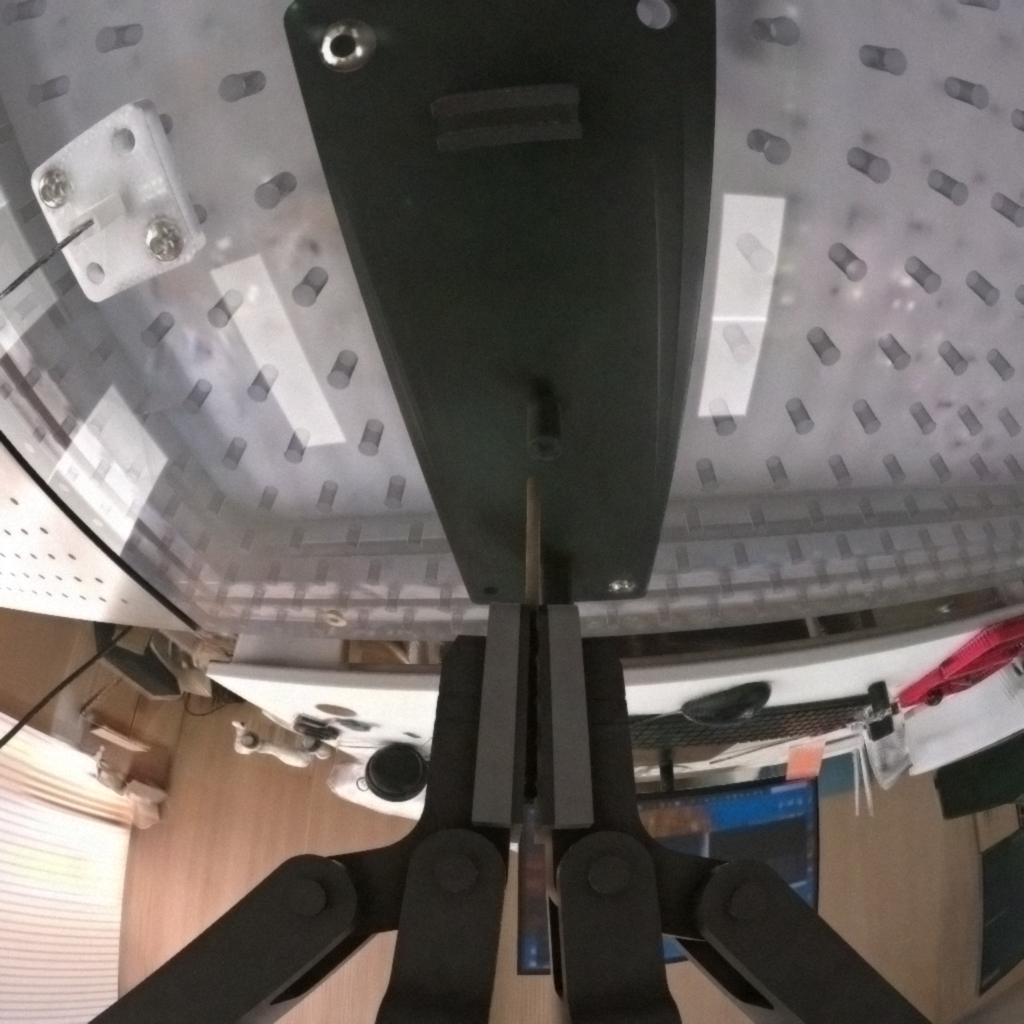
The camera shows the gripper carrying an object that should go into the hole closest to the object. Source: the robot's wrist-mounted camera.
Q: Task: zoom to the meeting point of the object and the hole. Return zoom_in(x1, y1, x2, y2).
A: zoom_in(380, 370, 650, 640)
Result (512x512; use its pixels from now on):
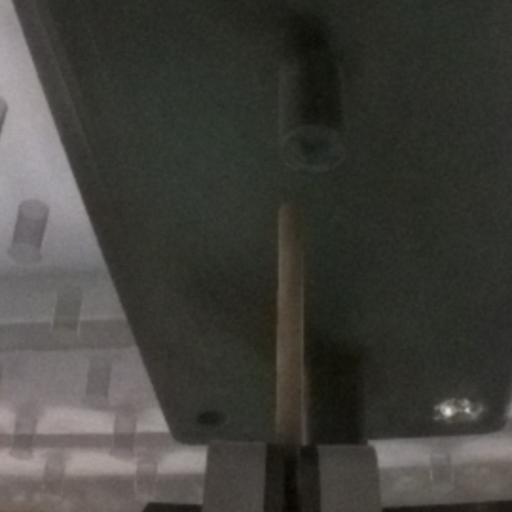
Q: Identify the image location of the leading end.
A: (291,207)
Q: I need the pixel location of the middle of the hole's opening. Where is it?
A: (313,151)
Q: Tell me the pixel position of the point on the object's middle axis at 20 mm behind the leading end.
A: (290,378)
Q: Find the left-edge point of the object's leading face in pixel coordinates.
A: (279,207)
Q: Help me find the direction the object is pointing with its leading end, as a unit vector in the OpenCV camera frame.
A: [0.03, -0.85, 0.53]
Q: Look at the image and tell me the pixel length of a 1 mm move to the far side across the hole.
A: 6.0
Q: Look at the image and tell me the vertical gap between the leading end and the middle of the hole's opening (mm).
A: 12.1
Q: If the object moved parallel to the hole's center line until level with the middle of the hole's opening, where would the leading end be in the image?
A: (290,127)
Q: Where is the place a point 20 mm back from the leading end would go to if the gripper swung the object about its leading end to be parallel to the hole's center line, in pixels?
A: (292,369)
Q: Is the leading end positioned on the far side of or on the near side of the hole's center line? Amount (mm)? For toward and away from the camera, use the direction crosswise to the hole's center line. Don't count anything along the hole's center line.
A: 4.0 mm to the near side
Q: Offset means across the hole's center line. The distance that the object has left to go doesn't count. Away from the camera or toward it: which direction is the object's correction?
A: Away from the camera.
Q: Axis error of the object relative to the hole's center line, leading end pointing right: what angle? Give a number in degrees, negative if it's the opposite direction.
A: 0.7
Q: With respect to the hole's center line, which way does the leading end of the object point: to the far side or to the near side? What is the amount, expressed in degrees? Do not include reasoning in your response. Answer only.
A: 5.2° to the near side
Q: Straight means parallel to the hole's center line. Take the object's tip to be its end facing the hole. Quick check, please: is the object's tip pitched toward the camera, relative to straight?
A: Yes
